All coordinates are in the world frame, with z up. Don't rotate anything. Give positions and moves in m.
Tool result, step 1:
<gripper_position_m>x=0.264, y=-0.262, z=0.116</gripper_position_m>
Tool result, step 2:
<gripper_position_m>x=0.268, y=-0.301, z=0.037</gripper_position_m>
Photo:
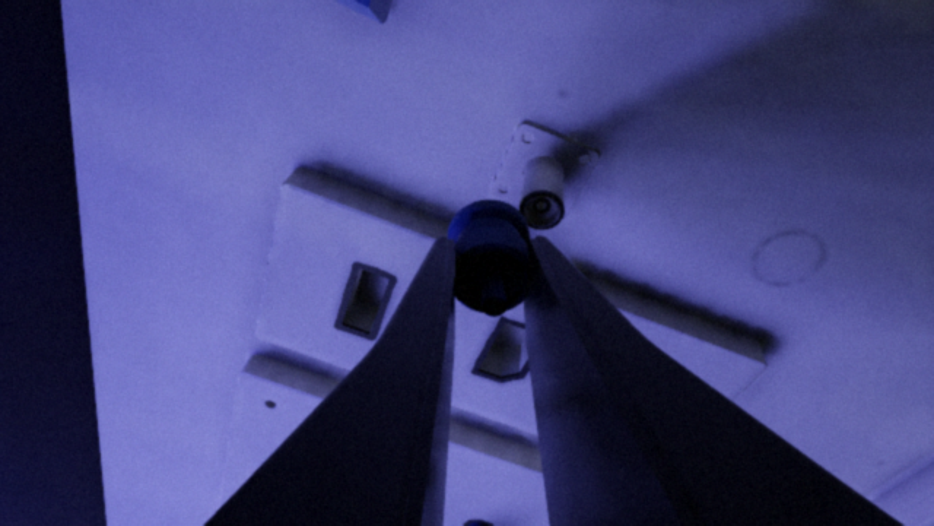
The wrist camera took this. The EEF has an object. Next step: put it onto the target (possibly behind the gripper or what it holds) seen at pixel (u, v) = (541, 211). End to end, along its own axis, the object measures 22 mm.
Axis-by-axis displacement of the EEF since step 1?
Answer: x=0.004, y=-0.039, z=-0.079
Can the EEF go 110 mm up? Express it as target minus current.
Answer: x=0.000, y=0.000, z=0.110
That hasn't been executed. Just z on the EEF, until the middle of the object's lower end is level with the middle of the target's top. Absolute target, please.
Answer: x=0.268, y=-0.301, z=0.031
